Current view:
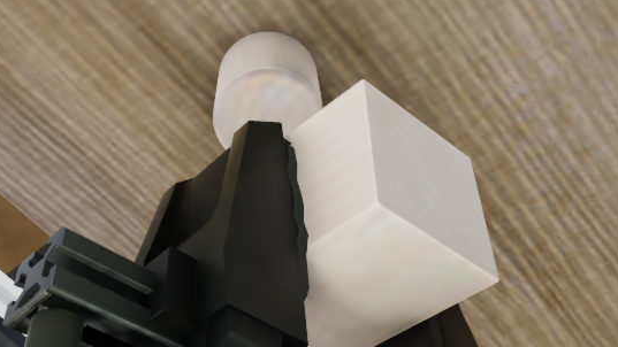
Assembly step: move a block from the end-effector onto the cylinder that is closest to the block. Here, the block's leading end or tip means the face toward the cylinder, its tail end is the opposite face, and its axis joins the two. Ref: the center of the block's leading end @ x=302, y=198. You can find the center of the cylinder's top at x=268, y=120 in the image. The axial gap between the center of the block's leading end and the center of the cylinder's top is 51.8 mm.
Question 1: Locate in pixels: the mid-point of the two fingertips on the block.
x=303, y=209
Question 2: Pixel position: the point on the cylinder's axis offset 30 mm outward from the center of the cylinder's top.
x=269, y=173
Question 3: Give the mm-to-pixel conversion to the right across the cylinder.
3.9
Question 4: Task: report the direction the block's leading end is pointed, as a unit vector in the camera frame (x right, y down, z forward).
[-0.04, -0.71, 0.71]
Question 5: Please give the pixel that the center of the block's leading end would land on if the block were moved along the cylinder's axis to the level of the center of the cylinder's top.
x=293, y=100
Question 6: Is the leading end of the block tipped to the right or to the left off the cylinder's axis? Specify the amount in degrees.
2.9 deg right
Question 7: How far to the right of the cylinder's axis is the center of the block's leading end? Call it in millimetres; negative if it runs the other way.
+6.7
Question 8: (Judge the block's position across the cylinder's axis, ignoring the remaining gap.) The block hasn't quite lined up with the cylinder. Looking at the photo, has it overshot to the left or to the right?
It has overshot to the right.
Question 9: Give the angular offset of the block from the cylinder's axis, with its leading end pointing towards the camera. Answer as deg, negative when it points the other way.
+19.8
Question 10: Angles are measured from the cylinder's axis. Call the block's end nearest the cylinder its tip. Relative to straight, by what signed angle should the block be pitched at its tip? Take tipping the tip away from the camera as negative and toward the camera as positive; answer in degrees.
-19.8°
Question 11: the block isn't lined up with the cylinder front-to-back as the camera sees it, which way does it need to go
back, away from the camera
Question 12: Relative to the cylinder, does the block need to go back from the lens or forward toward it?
Back from the lens, 5.2 mm.
